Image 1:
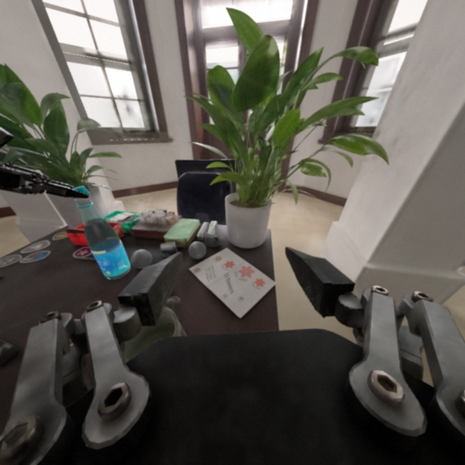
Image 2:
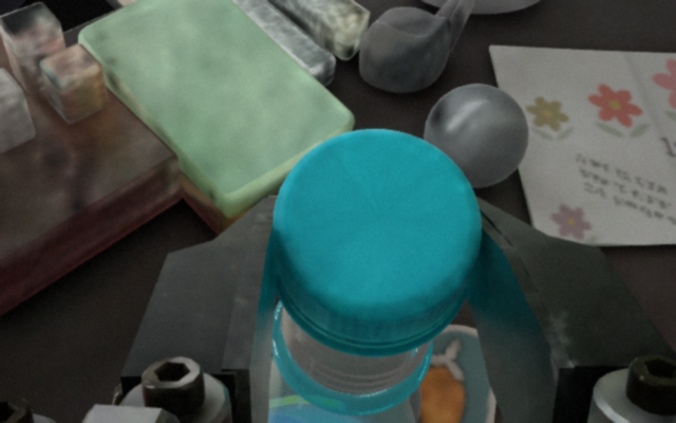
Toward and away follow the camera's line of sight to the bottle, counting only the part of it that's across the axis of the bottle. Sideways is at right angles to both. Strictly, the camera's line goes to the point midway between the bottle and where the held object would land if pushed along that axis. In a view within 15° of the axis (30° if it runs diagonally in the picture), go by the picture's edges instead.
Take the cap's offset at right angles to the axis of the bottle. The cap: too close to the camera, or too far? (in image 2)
Too far
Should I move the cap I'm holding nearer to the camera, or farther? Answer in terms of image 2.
I should move it nearer.
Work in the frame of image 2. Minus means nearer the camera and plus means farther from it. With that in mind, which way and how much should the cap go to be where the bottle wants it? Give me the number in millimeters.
-2.9 mm
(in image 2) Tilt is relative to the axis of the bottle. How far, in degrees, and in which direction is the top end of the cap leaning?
2° to the left
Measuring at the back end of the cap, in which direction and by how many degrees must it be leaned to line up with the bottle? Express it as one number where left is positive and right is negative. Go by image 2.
-2°
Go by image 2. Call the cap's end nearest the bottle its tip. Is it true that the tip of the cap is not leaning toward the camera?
Yes
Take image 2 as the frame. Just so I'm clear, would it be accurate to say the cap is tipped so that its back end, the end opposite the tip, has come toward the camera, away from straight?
Yes
